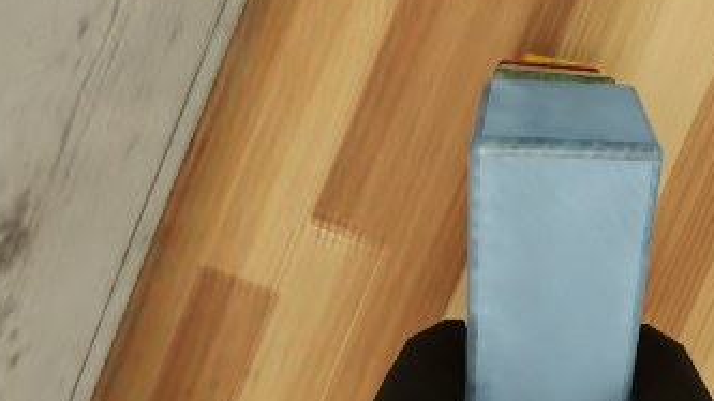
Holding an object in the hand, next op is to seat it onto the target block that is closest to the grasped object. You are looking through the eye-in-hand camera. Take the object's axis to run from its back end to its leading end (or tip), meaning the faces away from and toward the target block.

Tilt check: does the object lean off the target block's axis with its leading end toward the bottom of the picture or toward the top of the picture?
up
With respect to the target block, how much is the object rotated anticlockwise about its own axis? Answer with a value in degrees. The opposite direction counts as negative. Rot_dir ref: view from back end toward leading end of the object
2
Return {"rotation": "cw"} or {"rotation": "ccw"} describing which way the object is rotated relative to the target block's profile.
{"rotation": "ccw"}
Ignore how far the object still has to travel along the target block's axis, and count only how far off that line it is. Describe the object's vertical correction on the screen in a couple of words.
Move it down
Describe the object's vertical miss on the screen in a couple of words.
Too far up
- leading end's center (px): (551, 218)
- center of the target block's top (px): (546, 197)
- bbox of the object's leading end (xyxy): [478, 74, 637, 336]
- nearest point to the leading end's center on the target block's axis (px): (550, 228)
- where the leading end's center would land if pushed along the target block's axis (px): (547, 189)
